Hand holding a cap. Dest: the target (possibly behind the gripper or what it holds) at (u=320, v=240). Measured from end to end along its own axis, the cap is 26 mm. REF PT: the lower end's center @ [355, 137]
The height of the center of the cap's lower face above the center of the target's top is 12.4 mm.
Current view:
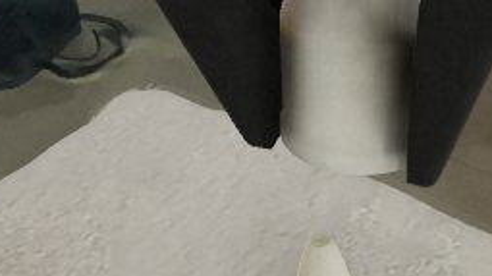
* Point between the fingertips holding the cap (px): [352, 141]
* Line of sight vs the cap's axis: 63°
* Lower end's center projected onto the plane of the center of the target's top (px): [353, 214]

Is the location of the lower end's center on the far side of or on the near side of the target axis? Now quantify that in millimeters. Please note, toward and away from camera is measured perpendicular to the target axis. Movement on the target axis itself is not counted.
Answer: 6 mm to the far side

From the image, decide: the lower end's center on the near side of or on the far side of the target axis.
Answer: Far side

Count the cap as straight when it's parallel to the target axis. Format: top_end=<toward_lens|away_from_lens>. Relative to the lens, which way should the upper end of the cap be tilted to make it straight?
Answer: top_end=toward_lens

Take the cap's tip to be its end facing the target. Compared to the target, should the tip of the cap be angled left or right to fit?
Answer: Right.

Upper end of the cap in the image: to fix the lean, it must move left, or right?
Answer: left

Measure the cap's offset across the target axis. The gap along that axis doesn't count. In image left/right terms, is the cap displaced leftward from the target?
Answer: No

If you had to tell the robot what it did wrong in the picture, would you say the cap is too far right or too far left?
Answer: I'd say it's too far right.
